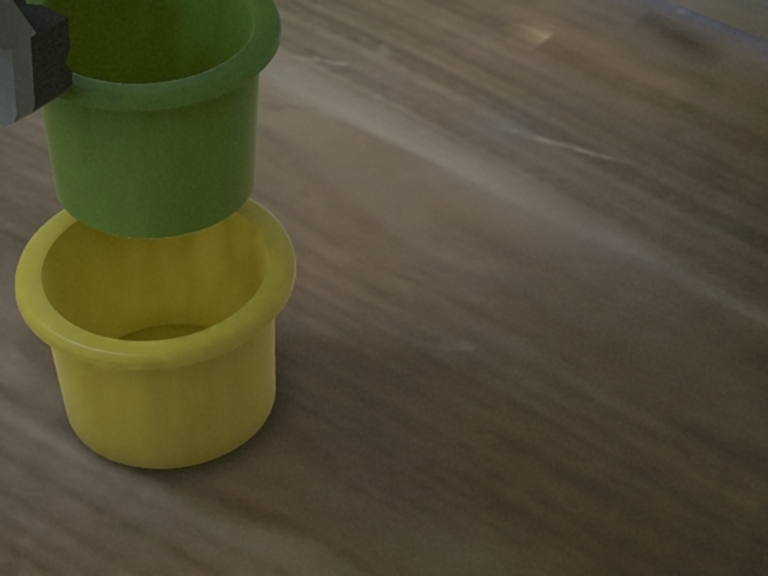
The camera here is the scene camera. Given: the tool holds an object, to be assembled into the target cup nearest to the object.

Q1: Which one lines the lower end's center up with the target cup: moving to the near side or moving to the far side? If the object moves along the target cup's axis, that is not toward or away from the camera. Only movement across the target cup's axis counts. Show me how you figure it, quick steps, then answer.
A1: Lower end at (155, 180), target cup at (154, 263)
Gap along the axis ≈ 13.0 mm
Pushed straight in, it lands at (161, 232)
Its miss has a component of 30.5 px to the far side
Scale that way ≈ 3.2 px/mm
Offset = 30.5 / 3.2 = 9.5 mm
Answer: near side
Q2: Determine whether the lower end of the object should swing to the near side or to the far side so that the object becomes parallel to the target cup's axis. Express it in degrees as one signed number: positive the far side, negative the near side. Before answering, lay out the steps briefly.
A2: Lower end at (155, 180)
30 mm back along its center line: (146, 51)
If it were straight, that would be at (140, 55)
The difference has a component of 4.1 px to the far side
At about 3.07 px/mm, that's 4.1 / 3.07 = 1.3 mm
Its tail end leans asin(1.3 / 30) = 2° that way, so its lower end points to the near side
Answer: 2
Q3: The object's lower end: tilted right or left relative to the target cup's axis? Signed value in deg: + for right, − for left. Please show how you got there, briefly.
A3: Lower end at (155, 180)
30 mm back along its center line: (146, 51)
If it were straight, that would be at (140, 55)
The difference has a component of 6.8 px right
At about 5.32 px/mm, that's 6.8 / 5.32 = 1.3 mm
Its tail end leans asin(1.3 / 30) = 2° that way, so its lower end points left
Answer: -2
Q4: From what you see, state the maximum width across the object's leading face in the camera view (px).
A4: 201 px
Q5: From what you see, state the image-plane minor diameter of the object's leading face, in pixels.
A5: 115 px
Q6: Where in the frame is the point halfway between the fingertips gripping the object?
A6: (134, 33)
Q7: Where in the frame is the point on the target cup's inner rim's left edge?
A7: (40, 277)
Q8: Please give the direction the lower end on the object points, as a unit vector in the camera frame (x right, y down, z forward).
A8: [0.01, 0.79, 0.61]
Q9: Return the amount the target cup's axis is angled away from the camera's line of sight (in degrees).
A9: 51 degrees
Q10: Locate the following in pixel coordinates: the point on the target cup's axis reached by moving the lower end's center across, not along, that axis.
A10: (148, 212)
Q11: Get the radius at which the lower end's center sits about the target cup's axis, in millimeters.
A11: 9.8 mm
